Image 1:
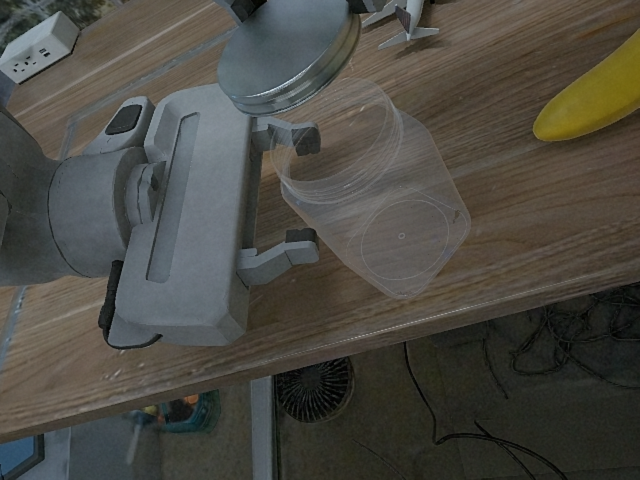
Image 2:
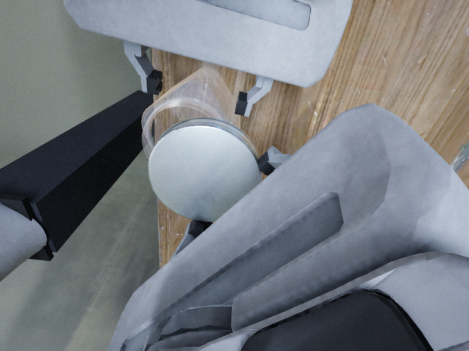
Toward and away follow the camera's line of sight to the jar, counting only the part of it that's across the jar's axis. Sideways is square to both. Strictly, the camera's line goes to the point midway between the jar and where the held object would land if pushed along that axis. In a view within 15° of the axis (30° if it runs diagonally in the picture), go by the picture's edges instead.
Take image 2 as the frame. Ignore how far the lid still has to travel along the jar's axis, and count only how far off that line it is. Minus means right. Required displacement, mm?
23.8 mm
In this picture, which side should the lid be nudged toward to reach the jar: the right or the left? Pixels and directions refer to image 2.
It should be nudged toward the left.
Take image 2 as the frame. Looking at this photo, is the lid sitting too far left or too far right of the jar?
It's sitting too far right.
